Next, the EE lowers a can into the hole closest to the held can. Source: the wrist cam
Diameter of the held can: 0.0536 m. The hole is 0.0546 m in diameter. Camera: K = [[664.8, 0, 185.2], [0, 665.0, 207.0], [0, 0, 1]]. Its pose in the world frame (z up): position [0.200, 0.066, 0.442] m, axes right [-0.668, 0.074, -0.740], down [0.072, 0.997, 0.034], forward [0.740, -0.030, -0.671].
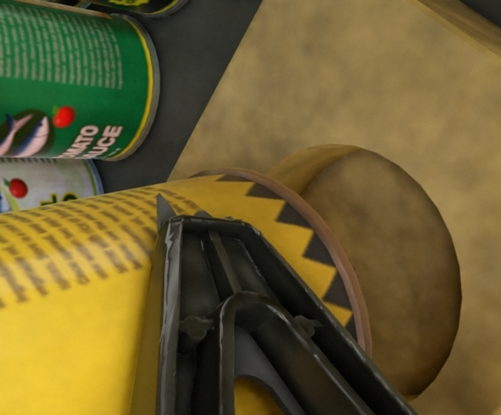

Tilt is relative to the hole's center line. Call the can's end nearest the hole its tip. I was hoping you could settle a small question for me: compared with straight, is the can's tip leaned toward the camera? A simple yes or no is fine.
Yes
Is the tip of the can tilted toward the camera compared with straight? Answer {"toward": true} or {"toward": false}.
{"toward": true}
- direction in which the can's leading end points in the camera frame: [0.74, -0.17, 0.65]
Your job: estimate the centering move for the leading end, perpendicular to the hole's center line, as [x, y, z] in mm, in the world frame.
[-2.6, -3.8, 0.0]
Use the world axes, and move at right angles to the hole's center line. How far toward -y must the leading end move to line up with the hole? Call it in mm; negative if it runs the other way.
3.8
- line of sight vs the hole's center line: 36 deg
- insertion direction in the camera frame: [0.74, -0.03, 0.67]
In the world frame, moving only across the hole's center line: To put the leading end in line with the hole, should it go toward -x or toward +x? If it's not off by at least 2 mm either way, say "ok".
-x
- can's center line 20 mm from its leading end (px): [160, 346]
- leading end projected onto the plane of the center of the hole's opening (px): [320, 297]
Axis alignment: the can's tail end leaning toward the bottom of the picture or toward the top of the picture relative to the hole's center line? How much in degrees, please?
down, 7 deg
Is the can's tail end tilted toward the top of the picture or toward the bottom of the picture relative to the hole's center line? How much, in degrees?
down, 7 deg
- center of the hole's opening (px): [329, 279]
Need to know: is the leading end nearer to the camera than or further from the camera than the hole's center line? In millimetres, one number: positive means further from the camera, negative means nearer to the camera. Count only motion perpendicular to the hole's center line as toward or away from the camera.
3.2
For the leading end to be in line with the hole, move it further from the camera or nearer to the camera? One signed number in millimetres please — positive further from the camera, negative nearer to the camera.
-3.2
